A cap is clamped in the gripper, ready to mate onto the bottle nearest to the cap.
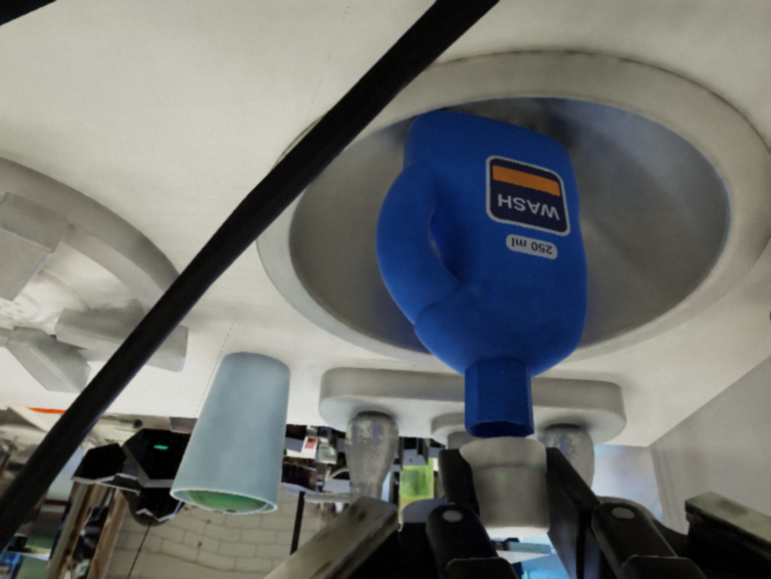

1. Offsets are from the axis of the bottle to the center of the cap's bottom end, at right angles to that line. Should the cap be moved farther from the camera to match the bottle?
No

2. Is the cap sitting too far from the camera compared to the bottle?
Yes

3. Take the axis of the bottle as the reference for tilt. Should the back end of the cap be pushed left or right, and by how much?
Left, 4.1°

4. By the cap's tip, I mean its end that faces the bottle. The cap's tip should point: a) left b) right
b

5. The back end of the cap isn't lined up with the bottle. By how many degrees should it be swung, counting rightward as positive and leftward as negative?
-4.1°
